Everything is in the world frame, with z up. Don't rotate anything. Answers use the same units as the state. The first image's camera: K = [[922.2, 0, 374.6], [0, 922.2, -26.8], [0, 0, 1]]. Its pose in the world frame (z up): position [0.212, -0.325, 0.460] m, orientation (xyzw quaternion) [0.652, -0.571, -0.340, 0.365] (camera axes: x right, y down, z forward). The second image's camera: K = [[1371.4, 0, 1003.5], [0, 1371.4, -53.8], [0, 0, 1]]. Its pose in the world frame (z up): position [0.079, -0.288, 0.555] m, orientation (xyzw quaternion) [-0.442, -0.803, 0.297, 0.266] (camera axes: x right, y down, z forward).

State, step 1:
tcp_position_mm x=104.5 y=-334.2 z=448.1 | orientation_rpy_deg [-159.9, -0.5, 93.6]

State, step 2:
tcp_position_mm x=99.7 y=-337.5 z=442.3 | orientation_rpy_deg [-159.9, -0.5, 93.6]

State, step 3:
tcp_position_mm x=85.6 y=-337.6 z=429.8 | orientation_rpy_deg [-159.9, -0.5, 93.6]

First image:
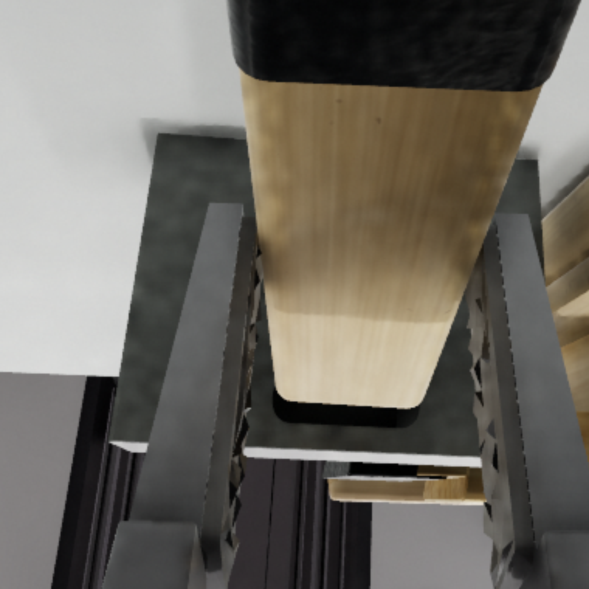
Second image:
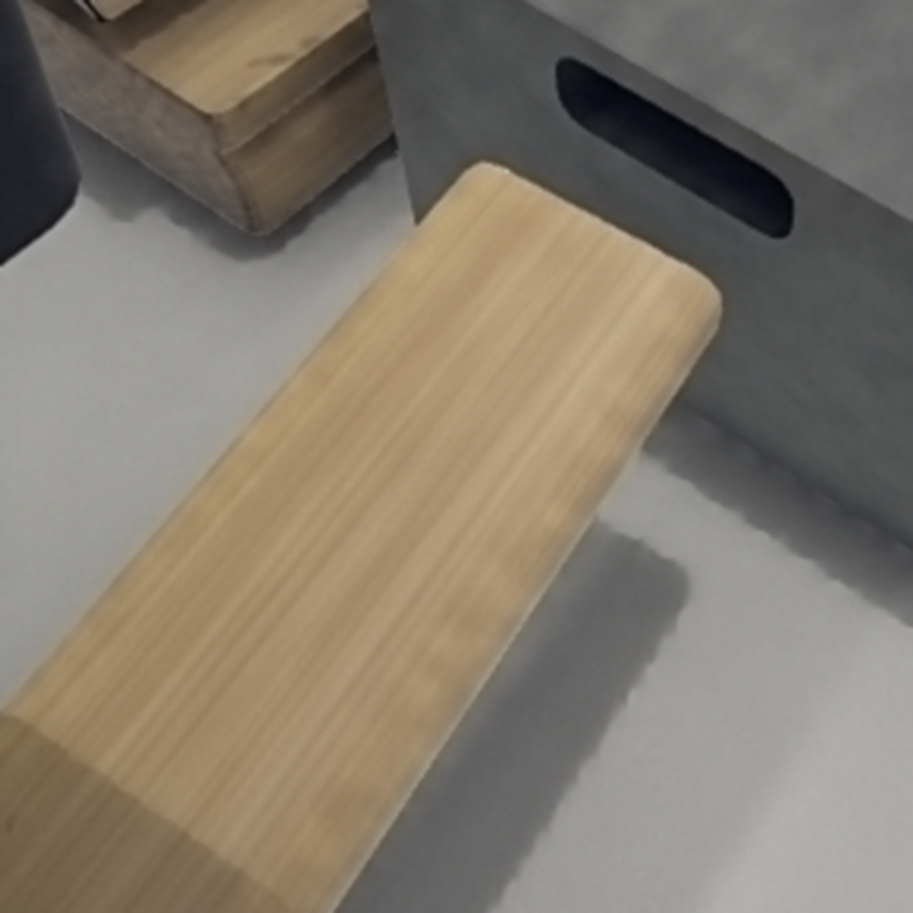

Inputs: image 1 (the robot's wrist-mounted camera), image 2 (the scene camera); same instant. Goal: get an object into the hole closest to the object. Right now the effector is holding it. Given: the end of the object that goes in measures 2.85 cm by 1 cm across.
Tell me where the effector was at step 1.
x=104.5 y=-334.2 z=448.1
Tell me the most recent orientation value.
[-159.9, -0.5, 93.6]
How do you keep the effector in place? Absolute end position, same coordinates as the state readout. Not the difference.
x=85.6 y=-337.6 z=429.8
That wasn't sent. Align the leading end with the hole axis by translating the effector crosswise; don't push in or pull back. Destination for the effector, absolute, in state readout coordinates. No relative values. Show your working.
Now at x=85.6 y=-337.6 z=429.8
Move by x=0.0 y=-0.3 z=1.7
x: 85.6 + 0.0 = 85.6
y: -337.6 - 0.3 = -337.9
z: 429.8 + 1.7 = 431.5
=> x=85.6 y=-337.9 z=431.5
